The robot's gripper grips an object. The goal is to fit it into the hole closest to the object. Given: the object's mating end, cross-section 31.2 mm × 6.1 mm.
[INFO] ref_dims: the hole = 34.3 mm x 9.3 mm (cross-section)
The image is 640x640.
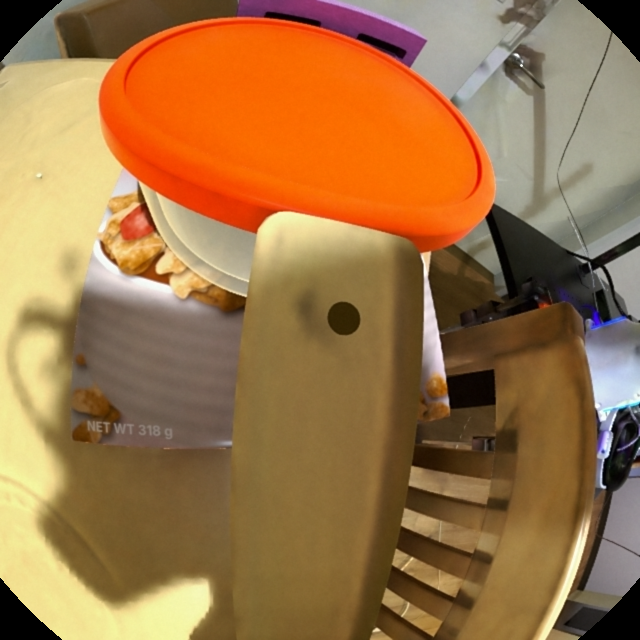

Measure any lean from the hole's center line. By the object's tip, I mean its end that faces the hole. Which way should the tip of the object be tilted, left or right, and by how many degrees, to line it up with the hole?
Left, 7.6 degrees
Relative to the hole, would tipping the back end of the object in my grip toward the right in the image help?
Yes
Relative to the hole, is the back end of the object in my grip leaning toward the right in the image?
No
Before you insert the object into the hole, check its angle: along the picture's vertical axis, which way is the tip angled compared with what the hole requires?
Up
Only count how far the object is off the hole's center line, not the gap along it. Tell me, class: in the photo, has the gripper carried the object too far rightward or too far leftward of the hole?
It has carried it too far rightward.
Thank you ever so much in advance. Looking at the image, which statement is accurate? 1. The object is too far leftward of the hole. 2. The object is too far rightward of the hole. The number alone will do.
2
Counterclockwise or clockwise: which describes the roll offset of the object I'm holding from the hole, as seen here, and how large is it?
Counterclockwise, 3.8°.
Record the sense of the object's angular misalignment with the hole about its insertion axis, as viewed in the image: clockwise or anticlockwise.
anticlockwise
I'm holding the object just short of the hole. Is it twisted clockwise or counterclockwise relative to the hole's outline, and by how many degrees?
Counterclockwise, 3.8 degrees.
